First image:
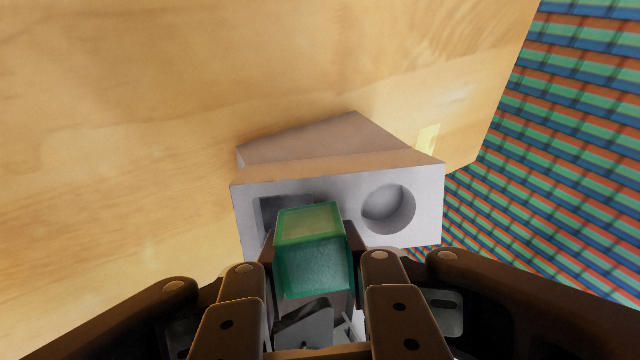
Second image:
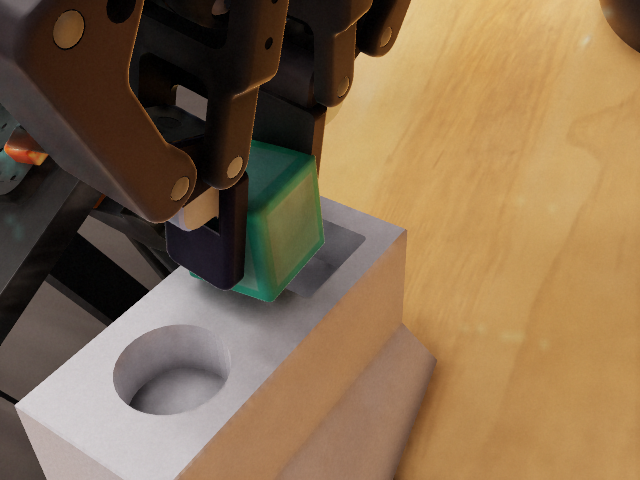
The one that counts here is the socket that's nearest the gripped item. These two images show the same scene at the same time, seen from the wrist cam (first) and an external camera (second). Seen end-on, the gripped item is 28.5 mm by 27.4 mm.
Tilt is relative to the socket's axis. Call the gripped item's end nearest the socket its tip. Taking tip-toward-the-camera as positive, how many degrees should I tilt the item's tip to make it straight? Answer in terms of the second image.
-3 degrees
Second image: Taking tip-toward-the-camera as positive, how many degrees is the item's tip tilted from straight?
3 degrees
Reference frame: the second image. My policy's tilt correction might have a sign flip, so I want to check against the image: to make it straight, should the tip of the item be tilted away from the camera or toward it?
The tip should be tilted away from the camera.
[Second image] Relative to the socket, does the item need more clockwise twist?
Yes.
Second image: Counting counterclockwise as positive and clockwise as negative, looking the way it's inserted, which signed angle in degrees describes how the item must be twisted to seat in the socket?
-4°
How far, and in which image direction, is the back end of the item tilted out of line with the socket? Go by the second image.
3° to the left
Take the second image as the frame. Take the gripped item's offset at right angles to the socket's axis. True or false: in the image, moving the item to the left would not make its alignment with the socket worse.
False
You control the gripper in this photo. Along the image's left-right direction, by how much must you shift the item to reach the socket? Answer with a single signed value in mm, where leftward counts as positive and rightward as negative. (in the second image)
-11.1 mm
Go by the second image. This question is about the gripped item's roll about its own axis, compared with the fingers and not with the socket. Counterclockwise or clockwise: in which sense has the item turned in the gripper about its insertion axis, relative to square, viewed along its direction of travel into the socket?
Counterclockwise
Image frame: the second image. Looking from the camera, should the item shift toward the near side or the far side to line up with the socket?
Far side
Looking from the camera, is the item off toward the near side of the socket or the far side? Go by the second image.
Near side
